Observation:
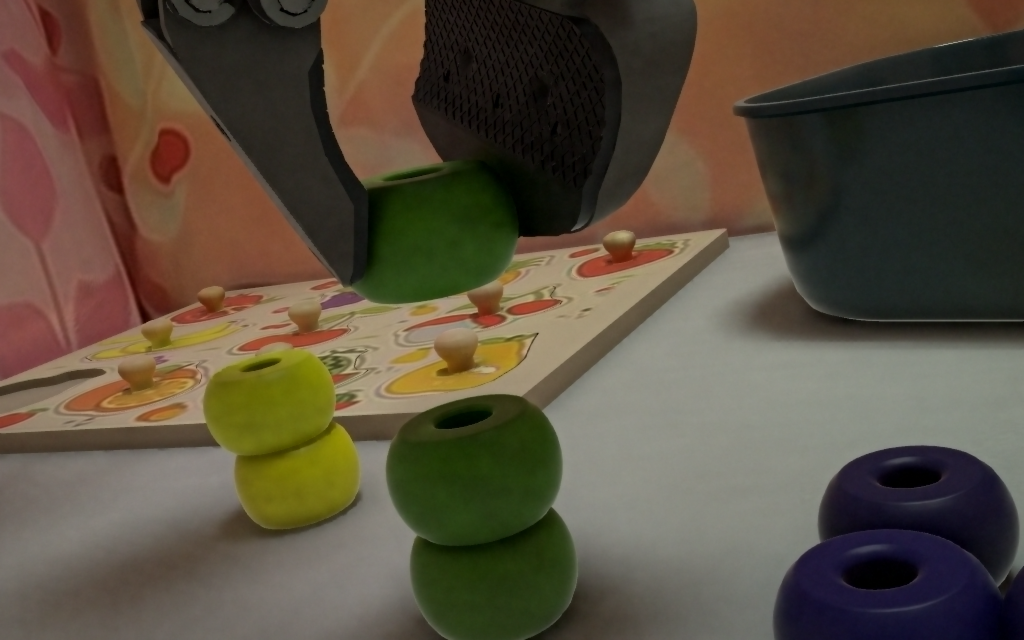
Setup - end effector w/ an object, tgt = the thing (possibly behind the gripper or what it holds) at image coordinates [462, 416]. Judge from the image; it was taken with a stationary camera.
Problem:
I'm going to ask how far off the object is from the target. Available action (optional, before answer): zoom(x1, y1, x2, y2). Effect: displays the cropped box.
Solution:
zoom(250, 110, 680, 540)
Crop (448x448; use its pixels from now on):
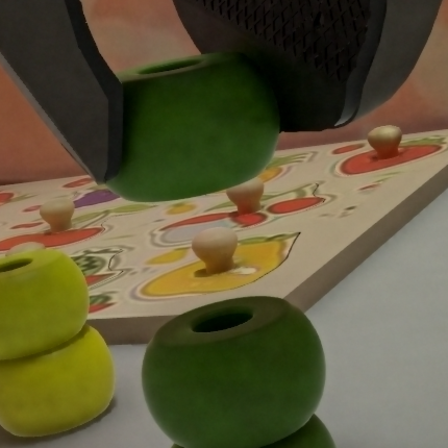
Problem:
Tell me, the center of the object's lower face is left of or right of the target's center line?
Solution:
Right
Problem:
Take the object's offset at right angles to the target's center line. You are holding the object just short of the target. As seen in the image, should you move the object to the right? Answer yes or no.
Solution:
No
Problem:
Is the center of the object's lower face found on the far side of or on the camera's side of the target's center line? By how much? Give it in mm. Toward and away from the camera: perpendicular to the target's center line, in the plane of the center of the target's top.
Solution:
Camera's side, 2 mm
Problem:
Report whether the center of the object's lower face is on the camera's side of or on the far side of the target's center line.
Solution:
Camera's side
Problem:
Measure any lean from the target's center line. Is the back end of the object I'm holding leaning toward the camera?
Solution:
Yes.
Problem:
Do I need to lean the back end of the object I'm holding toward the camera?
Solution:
No.
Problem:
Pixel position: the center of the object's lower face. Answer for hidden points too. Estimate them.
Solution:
[193, 182]
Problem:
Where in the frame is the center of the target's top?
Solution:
[221, 319]
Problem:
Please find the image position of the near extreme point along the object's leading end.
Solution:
[197, 199]
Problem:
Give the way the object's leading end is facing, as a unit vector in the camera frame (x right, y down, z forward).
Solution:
[0.18, 0.95, 0.25]
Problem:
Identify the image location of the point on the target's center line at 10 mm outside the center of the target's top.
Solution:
[208, 262]
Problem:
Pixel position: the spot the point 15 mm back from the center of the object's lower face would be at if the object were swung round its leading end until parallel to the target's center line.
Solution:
[172, 90]
